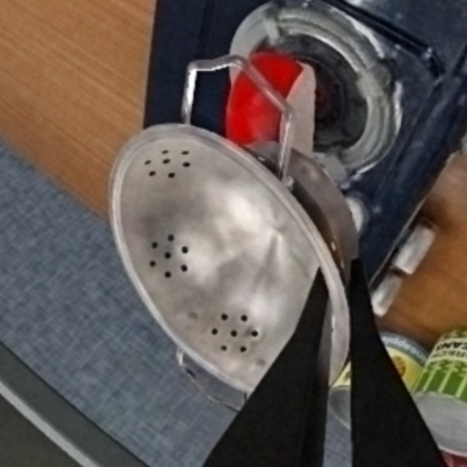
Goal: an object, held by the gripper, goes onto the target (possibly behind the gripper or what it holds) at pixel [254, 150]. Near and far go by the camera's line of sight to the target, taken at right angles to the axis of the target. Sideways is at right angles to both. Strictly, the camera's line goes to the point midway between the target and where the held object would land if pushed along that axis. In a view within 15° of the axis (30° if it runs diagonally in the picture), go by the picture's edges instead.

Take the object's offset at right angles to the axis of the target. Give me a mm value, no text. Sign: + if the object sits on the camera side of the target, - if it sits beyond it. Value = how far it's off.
13

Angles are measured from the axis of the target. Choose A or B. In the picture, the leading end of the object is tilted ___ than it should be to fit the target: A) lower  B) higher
A

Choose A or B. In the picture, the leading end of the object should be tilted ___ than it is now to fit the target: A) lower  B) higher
B
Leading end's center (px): (285, 222)
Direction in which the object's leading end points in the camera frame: [0.53, -0.47, 0.71]
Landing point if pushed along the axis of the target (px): (319, 185)
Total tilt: 9°
